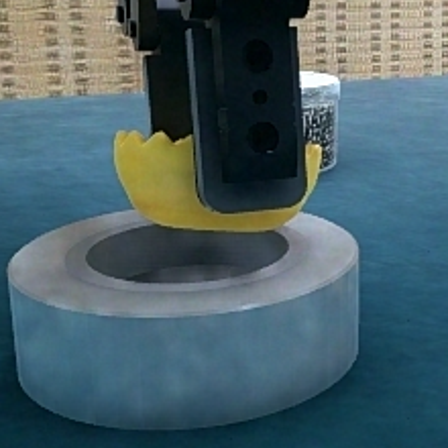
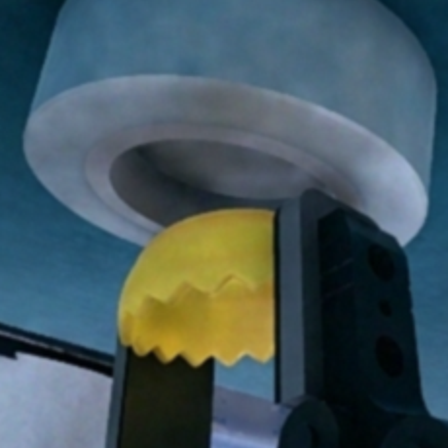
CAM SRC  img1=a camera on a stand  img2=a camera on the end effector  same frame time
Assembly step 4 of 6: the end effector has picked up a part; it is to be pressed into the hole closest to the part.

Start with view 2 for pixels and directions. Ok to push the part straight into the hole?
No. Tilt the part's rear end 14 deg left and 5 deg away from the camera, pivoting on its leading end. Shift the part 3.0 mm left and 5.6 mm towards the camera. Then guide it straight in.
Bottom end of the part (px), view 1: (215, 227)
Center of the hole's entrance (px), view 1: (189, 248)
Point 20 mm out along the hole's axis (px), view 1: (185, 166)
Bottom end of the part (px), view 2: (232, 239)
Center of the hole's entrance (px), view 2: (224, 201)
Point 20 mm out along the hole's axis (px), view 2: (207, 294)
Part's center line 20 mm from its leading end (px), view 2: (240, 330)
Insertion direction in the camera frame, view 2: [0.15, -0.94, 0.31]
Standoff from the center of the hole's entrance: 5.6 mm
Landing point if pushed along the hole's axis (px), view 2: (236, 215)
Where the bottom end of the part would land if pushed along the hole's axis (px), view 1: (216, 249)
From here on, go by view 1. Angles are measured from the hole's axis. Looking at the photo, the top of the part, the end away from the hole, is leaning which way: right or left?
right
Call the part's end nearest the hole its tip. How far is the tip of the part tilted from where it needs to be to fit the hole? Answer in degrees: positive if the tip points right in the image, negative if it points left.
-6°
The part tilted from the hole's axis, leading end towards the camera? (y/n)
Yes
